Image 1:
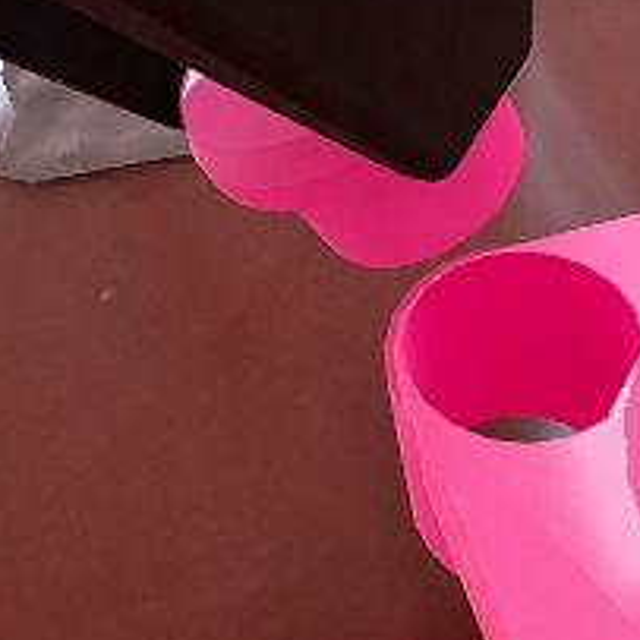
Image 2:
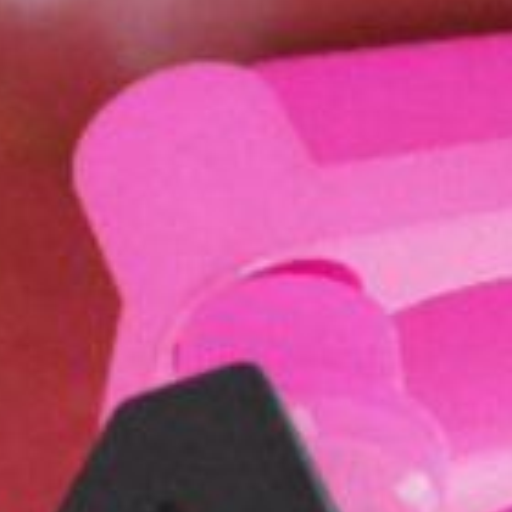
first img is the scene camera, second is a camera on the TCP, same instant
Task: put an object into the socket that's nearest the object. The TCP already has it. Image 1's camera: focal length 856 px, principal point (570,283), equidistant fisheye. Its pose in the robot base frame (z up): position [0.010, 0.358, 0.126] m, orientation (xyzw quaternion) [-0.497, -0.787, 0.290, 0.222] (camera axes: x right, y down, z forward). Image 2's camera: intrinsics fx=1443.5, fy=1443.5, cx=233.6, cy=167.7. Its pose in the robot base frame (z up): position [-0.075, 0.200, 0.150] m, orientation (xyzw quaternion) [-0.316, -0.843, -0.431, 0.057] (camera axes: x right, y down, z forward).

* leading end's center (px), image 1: (416,170)
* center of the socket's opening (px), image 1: (524,339)
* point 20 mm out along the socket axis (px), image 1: (530,183)
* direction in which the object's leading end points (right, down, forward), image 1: [0.28, 0.52, 0.81]
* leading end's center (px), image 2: (288,345)
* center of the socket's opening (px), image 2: (269,329)
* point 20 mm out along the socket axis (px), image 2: (341,473)
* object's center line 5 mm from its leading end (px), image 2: (289,385)
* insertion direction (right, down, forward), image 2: [-0.37, -0.69, 0.62]
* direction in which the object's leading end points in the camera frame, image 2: [0.01, -0.70, 0.71]
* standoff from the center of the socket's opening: 12.2 mm
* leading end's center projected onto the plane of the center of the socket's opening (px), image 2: (243,257)
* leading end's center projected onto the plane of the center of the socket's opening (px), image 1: (423,259)
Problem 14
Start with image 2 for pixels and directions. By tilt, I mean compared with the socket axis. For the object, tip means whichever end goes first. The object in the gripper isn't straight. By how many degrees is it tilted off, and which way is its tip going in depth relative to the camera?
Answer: 9.9°, tip away from the camera
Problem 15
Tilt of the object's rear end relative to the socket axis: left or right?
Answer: left
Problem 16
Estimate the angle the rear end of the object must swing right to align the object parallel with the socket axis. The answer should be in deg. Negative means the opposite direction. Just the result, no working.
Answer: +20.1
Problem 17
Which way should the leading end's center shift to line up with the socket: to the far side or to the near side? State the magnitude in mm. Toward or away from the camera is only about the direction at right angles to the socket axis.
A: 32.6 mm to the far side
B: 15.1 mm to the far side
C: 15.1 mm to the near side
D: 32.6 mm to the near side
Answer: B
